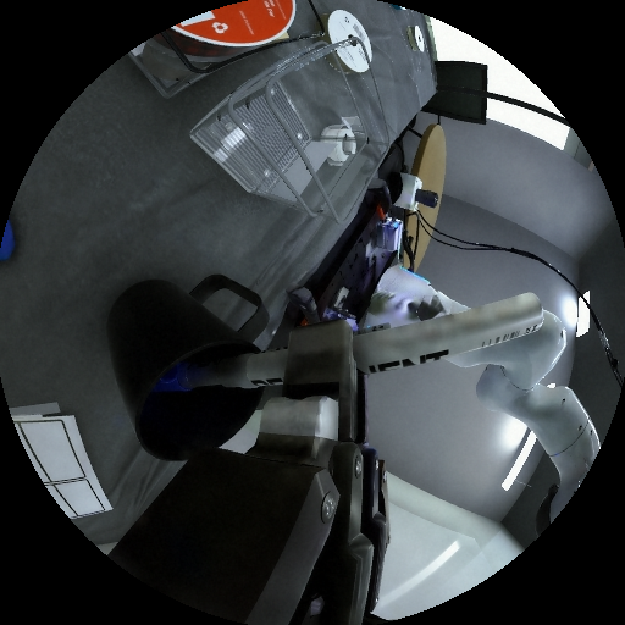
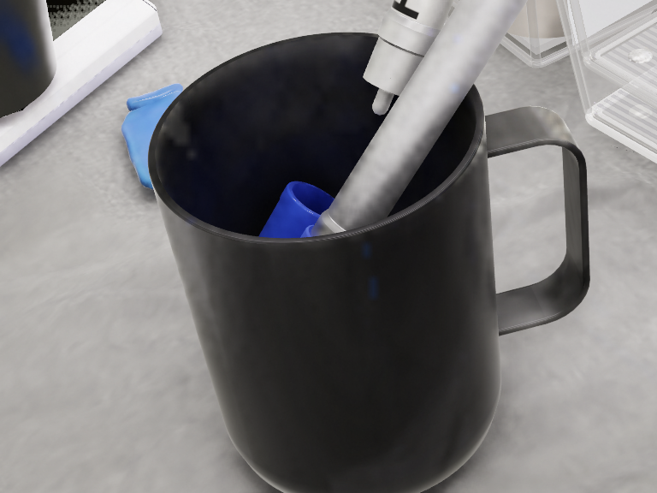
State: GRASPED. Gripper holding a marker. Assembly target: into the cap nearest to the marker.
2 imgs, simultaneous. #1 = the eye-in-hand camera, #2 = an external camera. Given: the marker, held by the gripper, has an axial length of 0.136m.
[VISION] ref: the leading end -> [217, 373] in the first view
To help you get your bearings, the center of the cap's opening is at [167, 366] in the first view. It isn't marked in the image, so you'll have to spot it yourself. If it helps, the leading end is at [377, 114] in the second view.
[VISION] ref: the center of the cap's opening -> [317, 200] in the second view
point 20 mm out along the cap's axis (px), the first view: [192, 365]
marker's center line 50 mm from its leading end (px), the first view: [308, 363]
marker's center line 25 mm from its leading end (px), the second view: [415, 21]
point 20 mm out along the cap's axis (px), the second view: [354, 139]
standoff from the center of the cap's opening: 31 mm
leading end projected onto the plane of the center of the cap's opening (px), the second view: [316, 213]
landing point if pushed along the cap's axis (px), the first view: [175, 375]

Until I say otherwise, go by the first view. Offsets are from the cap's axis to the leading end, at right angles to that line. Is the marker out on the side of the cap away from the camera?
Yes

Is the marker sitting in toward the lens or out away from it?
out

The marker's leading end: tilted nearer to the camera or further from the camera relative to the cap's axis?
further

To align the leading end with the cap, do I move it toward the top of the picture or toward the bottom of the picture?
up

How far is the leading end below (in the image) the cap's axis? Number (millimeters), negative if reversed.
5

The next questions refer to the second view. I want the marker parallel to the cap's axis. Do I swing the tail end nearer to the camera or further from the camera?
nearer

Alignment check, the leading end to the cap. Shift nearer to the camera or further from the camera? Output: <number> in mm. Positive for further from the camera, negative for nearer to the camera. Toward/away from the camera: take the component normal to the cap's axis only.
7

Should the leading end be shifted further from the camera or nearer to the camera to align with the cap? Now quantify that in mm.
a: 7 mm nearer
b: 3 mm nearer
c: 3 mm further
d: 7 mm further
d
